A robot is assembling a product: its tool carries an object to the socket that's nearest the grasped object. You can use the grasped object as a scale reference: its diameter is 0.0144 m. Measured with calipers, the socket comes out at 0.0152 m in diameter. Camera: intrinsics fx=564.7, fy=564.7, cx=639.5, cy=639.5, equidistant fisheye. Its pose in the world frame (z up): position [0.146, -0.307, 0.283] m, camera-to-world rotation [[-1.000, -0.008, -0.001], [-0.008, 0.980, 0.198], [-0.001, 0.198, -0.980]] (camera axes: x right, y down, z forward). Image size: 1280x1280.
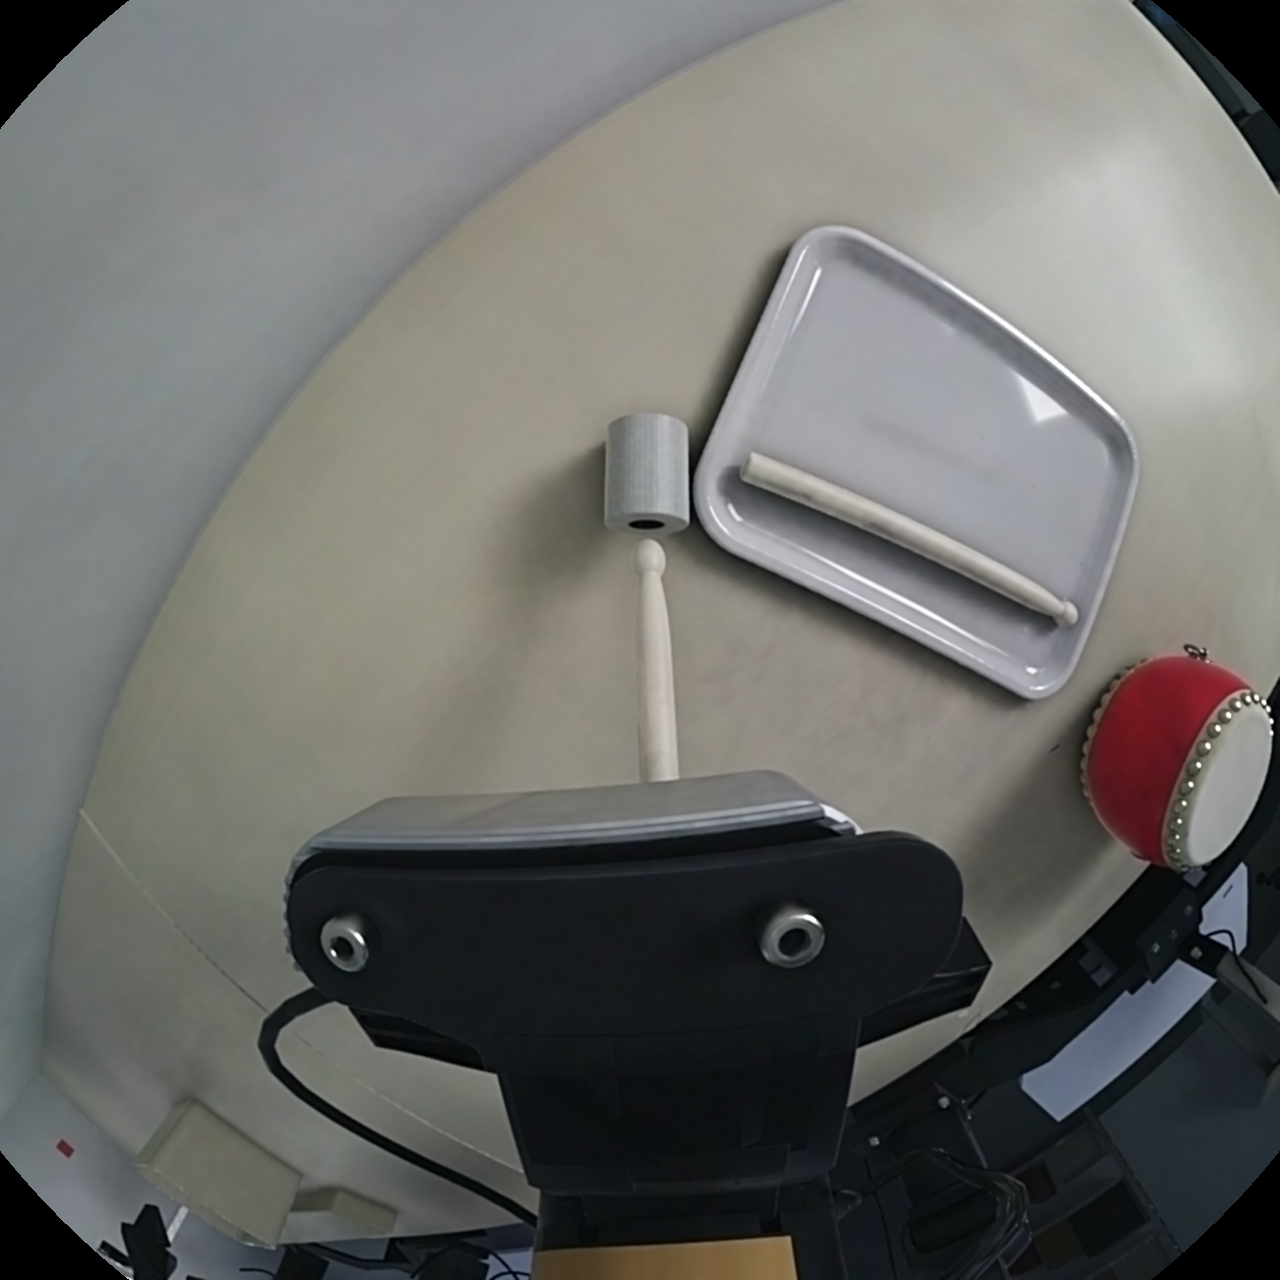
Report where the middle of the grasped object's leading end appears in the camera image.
(646, 540)
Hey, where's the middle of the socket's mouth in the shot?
(646, 524)
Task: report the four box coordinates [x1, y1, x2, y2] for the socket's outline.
[628, 519, 664, 529]
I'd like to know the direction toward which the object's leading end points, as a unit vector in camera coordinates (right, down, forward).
[-0.04, -0.94, 0.34]
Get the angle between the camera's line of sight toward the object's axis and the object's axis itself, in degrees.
60°
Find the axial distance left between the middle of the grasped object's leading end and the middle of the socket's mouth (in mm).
7.8 mm
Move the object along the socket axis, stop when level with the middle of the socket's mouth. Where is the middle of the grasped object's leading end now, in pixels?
(646, 523)
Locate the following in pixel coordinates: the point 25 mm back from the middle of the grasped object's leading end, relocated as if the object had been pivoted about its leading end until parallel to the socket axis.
(646, 599)
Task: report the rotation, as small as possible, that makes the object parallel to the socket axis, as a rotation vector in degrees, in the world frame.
[-16, 1, -3]
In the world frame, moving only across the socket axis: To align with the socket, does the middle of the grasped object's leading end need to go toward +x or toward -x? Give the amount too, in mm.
0.0 mm
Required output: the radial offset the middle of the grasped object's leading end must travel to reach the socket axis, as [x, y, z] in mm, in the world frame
[0.0, 0.7, -2.7]
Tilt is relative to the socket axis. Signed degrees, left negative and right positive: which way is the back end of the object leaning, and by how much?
+3°
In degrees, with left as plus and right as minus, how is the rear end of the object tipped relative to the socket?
-3°
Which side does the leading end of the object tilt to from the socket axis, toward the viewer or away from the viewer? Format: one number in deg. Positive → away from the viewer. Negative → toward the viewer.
16
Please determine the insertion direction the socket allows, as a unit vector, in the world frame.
[0.00, -0.97, -0.26]
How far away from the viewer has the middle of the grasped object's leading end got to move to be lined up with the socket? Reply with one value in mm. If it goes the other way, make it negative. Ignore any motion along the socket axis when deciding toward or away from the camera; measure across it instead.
2.8
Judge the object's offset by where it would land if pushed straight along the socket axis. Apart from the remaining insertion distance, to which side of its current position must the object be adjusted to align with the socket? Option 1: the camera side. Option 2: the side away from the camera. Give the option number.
2
